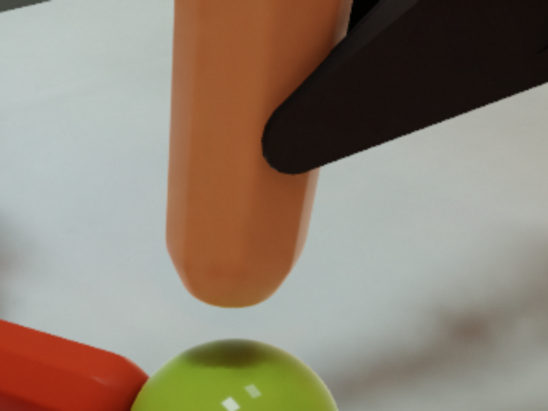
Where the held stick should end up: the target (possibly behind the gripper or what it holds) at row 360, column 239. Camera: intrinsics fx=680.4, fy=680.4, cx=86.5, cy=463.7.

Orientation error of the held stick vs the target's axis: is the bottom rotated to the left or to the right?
left
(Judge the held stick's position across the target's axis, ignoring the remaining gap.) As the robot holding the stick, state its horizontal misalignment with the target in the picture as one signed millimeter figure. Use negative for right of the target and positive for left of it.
+2.4 mm
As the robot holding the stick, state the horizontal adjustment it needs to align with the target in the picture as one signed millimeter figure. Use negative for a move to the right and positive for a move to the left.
-2.4 mm
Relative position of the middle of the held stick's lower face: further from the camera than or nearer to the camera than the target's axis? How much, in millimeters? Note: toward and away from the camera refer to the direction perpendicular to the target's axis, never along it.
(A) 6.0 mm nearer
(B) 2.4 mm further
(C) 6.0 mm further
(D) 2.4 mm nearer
C
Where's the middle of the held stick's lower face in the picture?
(229,286)
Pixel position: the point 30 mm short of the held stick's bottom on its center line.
(257,45)
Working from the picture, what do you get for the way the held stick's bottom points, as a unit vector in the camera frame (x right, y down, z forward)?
[0.04, 0.72, 0.70]
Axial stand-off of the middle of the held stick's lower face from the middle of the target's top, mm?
8.4 mm
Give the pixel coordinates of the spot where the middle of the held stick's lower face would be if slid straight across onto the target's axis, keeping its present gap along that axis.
(244,310)
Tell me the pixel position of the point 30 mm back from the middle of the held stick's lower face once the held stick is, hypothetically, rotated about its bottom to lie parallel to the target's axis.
(248,47)
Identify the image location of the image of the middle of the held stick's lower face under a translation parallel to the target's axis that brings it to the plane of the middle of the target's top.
(225,335)
